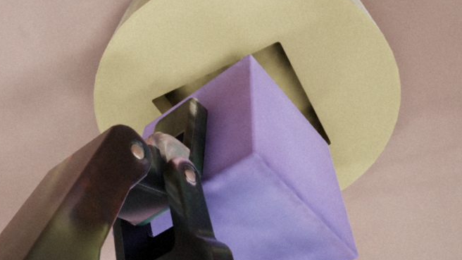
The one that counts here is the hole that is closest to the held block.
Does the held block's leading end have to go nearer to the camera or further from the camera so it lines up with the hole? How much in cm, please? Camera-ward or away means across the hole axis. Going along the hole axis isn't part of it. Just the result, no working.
Further, 0.31 cm
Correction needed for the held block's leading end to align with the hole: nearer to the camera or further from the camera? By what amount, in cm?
Further, 0.31 cm
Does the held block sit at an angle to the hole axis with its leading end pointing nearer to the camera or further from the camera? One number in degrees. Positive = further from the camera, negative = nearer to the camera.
1
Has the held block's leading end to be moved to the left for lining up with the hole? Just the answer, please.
No
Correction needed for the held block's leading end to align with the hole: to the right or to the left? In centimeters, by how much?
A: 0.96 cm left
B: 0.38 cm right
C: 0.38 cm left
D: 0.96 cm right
B
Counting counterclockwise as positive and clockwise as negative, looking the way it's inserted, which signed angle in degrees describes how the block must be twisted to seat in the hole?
-11°
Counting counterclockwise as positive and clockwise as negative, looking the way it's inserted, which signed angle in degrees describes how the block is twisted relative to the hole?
11°
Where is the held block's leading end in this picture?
(236, 135)
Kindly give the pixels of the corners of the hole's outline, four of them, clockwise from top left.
(150, 100), (279, 40), (331, 143), (217, 185)
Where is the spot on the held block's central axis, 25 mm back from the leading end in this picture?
(236, 173)
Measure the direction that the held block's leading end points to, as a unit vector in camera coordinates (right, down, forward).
[0.05, -0.58, 0.81]
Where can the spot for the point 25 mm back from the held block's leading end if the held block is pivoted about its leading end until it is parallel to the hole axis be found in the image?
(236, 174)
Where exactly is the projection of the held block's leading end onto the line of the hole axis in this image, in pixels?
(244, 140)
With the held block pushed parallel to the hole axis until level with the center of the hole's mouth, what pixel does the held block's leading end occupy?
(236, 117)
